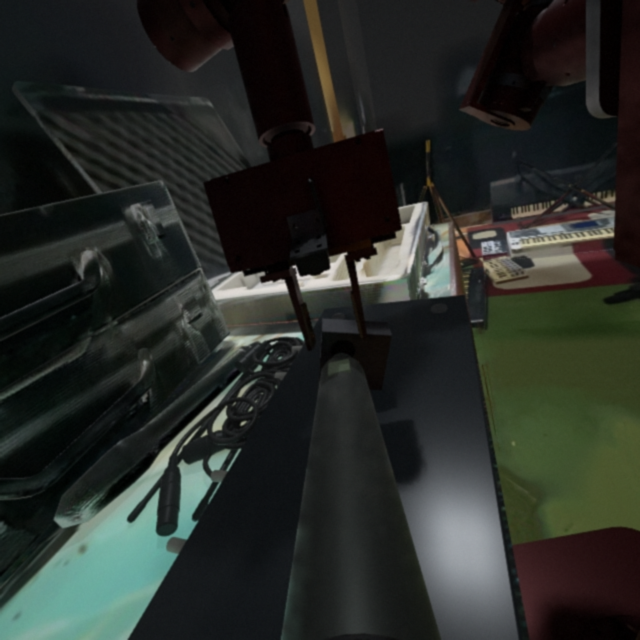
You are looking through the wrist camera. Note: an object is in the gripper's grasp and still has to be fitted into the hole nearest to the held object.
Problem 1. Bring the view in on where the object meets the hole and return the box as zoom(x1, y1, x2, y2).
zoom(280, 330, 420, 470)
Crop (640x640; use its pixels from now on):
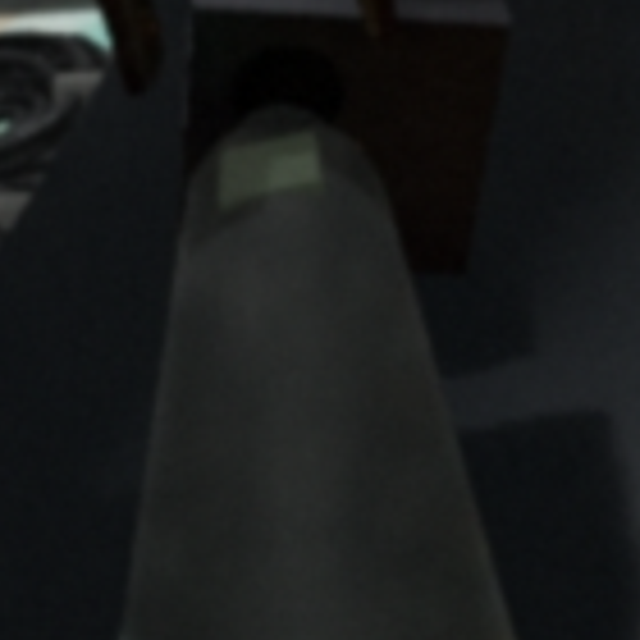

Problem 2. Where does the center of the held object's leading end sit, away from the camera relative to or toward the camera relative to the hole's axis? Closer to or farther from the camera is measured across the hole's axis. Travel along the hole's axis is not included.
Away

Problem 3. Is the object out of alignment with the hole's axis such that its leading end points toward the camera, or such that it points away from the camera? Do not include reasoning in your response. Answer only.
Away
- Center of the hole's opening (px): (286, 96)
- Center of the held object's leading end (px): (282, 156)
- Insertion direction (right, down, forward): [0.01, -0.45, 0.89]
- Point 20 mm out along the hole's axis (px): (291, 149)
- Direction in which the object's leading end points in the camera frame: [0.04, -0.20, 0.98]
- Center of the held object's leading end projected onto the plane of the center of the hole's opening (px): (278, 106)
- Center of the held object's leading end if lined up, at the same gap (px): (290, 146)
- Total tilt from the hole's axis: 15.5°
